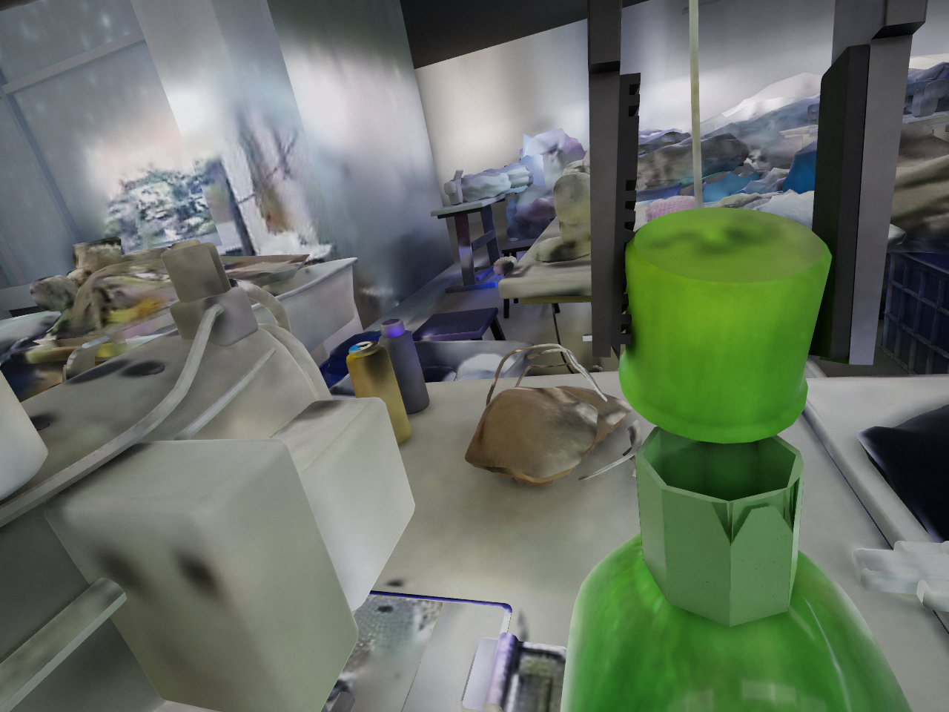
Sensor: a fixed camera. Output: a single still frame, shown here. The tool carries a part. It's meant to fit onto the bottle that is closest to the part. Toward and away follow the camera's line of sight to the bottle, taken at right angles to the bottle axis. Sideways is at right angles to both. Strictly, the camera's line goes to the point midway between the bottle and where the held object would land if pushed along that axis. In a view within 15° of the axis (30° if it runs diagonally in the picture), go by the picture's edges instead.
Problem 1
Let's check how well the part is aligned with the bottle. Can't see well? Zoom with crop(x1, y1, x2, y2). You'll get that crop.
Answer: crop(500, 200, 870, 570)
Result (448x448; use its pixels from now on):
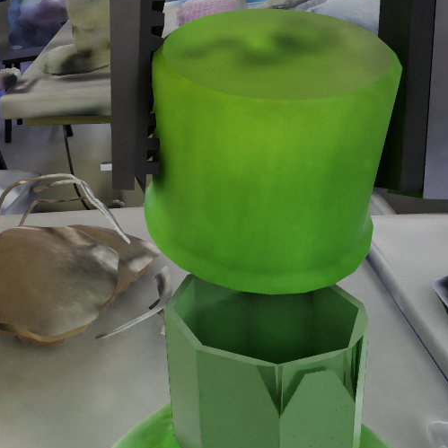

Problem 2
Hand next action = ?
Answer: Swing the part's top 9° left and 15° farther from the camera, pivoting on its leading end. Move the part 1.6 mm right and 14.6 mm closer to the camera. Then guide it straight on.
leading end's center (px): (249, 219)
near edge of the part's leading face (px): (244, 295)
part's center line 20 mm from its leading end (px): (268, 127)
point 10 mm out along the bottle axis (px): (260, 255)
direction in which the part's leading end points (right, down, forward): [0.14, 0.77, 0.62]
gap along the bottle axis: 9.2 mm
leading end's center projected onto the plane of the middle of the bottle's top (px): (250, 262)
